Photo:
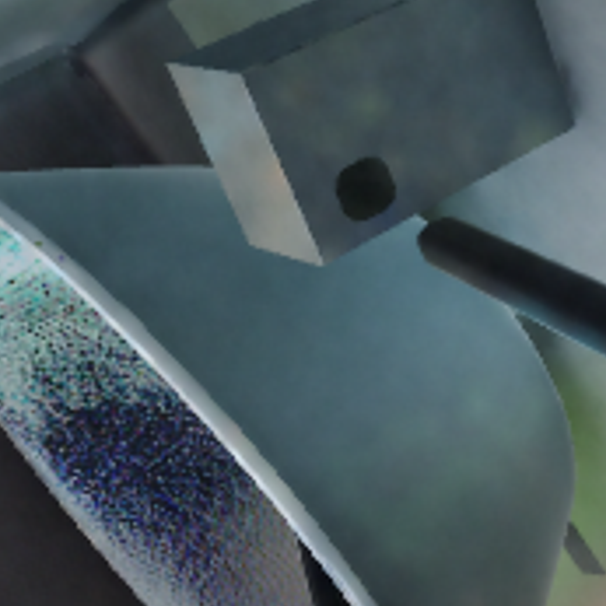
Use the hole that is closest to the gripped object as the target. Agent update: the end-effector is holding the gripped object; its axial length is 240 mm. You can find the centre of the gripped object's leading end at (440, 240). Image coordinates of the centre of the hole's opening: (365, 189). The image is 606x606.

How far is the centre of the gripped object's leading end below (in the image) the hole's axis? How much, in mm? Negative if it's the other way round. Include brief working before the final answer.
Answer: Leading end at (440, 240), hole at (365, 189)
Gap along the axis ≈ 27.9 mm
Pushed straight in, it lands at (351, 217)
Its miss has a component of 31.2 px toward the bottom of the picture
Scale that way ≈ 5.68 px/mm
Offset = 31.2 / 5.68 = 5.5 mm
Final answer: 5.5
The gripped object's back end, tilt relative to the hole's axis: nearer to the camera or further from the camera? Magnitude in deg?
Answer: 12 degrees nearer
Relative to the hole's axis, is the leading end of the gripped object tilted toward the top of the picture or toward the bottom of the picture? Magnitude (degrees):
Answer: 4 degrees up
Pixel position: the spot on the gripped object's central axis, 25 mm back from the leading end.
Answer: (499, 267)
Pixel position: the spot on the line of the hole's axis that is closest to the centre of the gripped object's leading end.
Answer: (455, 209)
